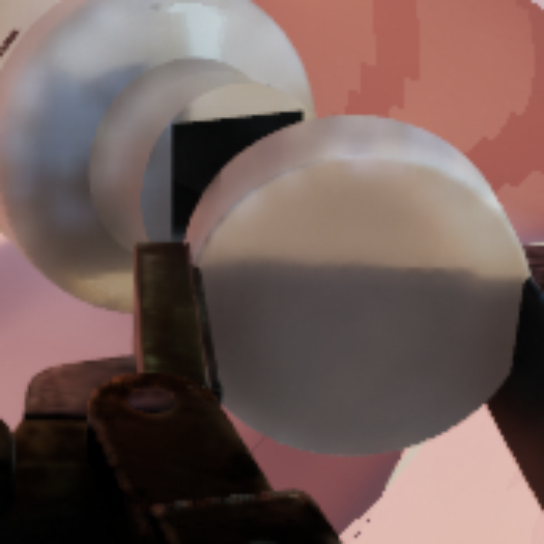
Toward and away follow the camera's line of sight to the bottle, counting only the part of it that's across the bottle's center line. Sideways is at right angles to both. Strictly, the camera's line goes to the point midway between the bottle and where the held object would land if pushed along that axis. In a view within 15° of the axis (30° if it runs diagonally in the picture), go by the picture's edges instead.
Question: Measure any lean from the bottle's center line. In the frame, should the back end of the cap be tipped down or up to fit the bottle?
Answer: up

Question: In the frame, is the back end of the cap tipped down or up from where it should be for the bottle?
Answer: down

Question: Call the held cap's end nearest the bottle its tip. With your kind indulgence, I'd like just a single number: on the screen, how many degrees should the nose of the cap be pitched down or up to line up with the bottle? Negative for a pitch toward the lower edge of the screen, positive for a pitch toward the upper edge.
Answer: -19.8°

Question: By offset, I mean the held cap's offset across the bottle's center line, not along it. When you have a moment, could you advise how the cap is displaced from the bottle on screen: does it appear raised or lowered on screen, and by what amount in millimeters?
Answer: Lowered, 2.8 mm

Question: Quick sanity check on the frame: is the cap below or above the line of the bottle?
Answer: Below

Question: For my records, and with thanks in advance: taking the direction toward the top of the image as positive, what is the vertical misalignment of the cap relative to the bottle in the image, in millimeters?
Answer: -2.8 mm

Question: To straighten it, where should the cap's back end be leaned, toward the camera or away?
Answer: It should be leaned away from the camera.

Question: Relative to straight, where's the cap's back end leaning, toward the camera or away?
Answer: It's leaning toward the camera.

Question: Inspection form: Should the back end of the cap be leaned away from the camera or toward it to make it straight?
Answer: The back end should be leaned 18.8° away from the camera.

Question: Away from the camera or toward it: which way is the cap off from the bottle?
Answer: toward

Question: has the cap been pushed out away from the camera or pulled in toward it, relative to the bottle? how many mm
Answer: pulled in toward the camera, 2.7 mm

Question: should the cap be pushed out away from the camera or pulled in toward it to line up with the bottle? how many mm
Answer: pushed out away from the camera, 2.7 mm
